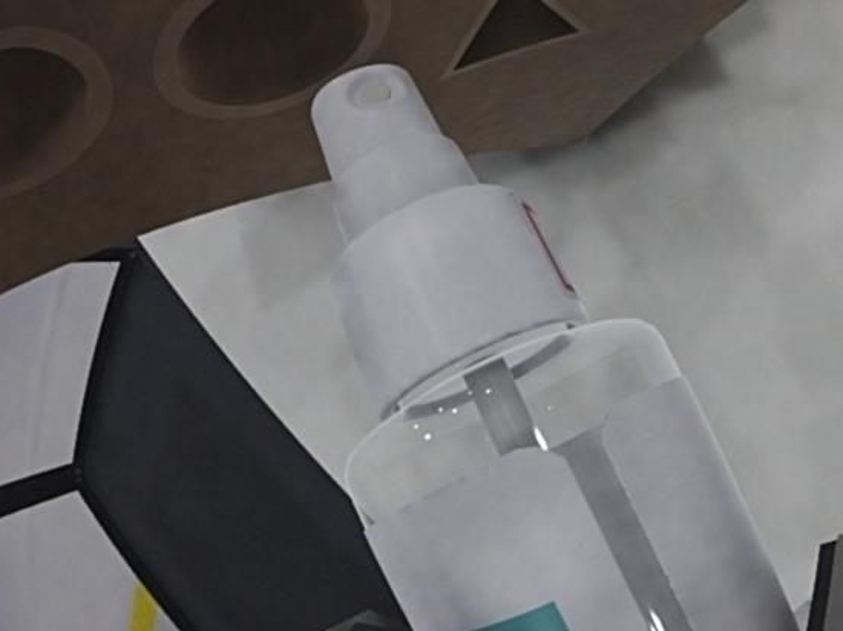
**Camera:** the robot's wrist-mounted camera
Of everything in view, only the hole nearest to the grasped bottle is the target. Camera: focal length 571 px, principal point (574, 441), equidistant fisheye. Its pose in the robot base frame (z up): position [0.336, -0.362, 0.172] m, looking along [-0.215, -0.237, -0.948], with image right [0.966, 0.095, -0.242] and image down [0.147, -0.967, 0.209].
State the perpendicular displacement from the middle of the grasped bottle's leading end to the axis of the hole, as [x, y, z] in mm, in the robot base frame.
[-9.5, -5.0, 1.8]
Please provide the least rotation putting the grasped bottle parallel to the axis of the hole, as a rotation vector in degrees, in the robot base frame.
[5, 3, -6]
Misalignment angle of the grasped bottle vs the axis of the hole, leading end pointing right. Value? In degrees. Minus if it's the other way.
-3
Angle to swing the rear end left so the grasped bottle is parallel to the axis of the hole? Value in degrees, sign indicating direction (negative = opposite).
3
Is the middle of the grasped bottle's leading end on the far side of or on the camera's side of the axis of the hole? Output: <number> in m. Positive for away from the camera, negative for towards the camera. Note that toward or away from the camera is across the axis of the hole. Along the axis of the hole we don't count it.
-0.004
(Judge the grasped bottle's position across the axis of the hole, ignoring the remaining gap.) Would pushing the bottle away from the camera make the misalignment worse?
No
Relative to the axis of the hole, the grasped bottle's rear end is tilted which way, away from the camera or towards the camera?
Towards
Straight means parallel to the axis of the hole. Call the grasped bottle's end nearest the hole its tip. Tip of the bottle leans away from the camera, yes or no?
Yes
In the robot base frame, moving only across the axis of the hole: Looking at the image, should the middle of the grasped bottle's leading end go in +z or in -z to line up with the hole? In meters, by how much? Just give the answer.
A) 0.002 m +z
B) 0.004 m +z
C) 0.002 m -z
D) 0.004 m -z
A
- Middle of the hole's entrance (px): (273, 44)
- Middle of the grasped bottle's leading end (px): (360, 96)
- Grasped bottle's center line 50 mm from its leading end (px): (506, 416)
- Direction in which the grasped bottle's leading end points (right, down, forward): [-0.44, -0.90, 0.02]
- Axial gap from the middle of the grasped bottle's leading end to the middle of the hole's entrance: 0.019 m
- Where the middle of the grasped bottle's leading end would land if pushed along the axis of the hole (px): (332, 8)
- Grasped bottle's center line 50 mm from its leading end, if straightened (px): (483, 428)
